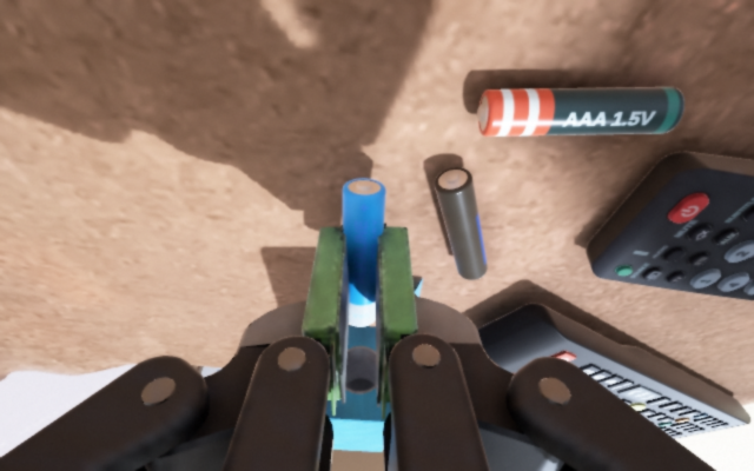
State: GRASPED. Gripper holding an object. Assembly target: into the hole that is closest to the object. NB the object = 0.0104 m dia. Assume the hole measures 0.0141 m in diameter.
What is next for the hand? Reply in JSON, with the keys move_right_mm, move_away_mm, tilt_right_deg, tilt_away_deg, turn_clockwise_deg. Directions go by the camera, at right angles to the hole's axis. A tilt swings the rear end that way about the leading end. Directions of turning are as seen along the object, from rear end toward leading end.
{"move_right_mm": -0.4, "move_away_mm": -9.1, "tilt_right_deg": -2, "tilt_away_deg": -14, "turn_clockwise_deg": 0}

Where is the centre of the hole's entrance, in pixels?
(359, 369)

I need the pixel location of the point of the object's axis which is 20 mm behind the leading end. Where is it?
(362, 263)

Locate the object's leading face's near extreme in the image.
(360, 328)

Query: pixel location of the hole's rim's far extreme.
(359, 348)

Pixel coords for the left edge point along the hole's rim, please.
(337, 369)

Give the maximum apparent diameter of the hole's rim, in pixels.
44

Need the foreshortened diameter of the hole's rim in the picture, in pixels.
43

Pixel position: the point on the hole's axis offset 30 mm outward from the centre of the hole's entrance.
(359, 323)

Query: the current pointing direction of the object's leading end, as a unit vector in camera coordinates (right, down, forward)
[-0.05, 0.82, 0.57]

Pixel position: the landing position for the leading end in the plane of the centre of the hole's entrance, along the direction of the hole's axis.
(360, 342)

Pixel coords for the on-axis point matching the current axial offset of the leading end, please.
(359, 343)

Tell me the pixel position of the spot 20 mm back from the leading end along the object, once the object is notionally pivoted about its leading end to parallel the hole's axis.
(360, 276)

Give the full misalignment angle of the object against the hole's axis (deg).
14
